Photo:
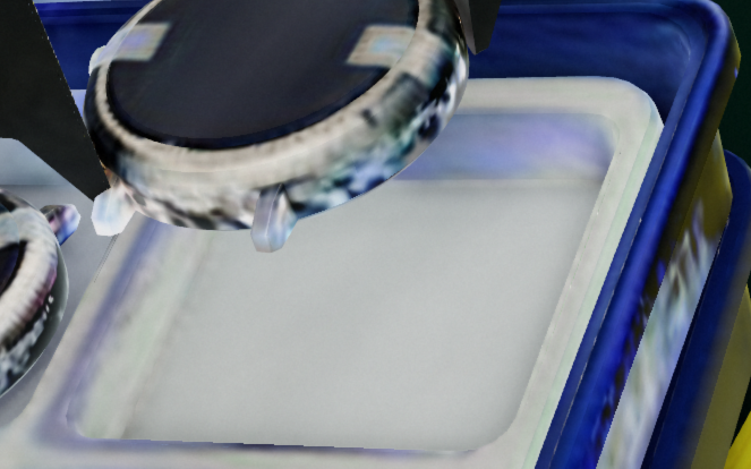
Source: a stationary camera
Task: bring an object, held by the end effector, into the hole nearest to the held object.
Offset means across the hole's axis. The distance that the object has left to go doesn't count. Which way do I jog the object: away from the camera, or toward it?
away
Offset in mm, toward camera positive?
2 mm
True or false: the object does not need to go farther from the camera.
False
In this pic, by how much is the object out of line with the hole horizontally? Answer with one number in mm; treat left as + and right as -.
-1 mm
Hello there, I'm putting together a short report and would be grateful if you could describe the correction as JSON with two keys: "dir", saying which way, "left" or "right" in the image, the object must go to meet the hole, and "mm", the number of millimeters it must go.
{"dir": "left", "mm": 1}
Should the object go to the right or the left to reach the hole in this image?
The left
